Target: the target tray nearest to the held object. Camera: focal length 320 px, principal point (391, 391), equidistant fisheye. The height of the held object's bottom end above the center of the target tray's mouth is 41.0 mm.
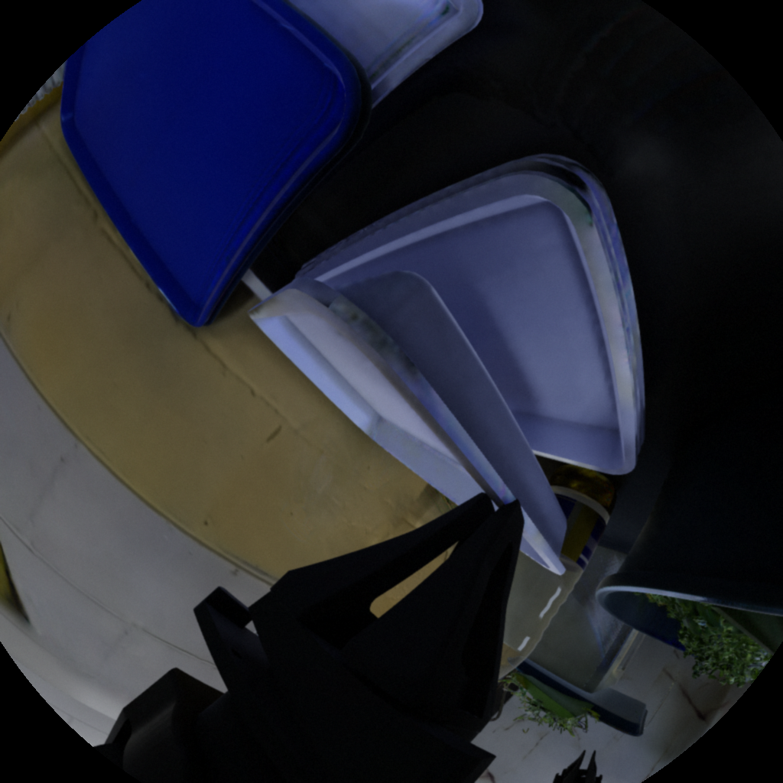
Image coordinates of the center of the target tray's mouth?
(436, 362)
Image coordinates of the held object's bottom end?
(390, 388)
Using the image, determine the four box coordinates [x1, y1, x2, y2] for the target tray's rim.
[295, 186, 624, 473]
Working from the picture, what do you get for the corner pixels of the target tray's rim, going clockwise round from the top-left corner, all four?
(295, 289), (559, 186), (624, 473), (399, 412)
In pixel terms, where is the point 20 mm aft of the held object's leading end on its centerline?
(373, 407)
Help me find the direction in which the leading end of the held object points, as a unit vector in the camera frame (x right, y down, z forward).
[0.66, -0.72, 0.19]
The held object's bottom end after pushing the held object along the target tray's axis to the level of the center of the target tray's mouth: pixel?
(421, 351)
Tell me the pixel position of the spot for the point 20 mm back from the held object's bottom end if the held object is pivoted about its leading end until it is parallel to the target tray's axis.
(374, 407)
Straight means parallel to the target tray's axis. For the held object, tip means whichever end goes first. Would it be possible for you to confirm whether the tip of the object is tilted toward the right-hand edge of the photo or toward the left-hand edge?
It is tilted toward the right-hand edge.
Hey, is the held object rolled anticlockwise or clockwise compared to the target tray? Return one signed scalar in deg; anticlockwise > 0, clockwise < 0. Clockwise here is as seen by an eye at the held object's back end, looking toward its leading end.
1
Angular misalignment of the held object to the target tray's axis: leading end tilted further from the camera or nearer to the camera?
nearer
